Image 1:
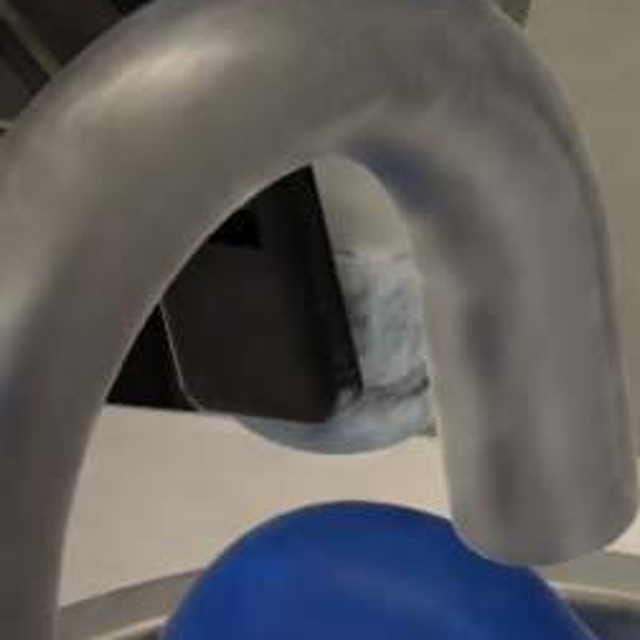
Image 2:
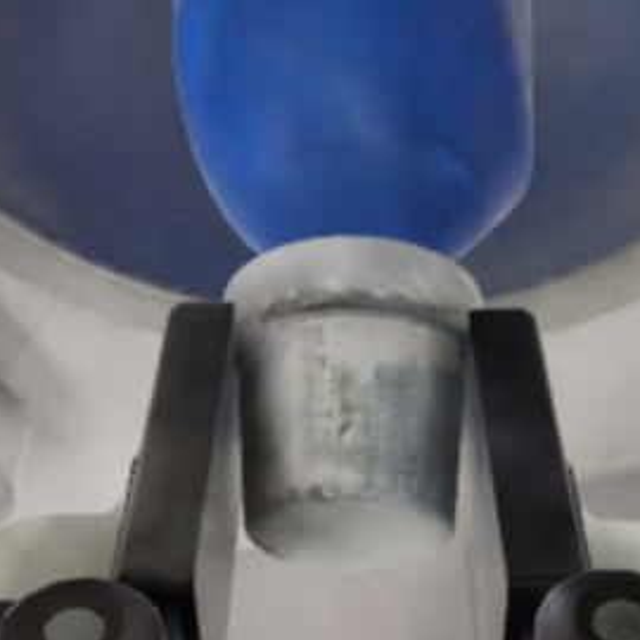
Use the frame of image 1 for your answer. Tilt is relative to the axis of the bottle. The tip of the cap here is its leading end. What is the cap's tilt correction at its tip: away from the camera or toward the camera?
The tip needs 8.1° toward the camera.
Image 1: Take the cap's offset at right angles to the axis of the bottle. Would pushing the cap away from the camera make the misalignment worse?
Yes
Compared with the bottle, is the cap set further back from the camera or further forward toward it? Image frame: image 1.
Further back
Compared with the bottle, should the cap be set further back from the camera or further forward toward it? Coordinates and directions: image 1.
Further forward
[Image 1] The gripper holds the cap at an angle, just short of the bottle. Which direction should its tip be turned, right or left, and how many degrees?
Right, 9.3 degrees
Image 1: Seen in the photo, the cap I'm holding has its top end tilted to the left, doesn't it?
No
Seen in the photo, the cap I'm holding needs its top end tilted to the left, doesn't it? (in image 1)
Yes
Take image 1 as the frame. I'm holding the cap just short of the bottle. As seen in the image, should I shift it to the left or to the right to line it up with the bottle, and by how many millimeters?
To the right, 1 mm
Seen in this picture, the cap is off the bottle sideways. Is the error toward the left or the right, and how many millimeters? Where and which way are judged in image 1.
Toward the left, 1 mm
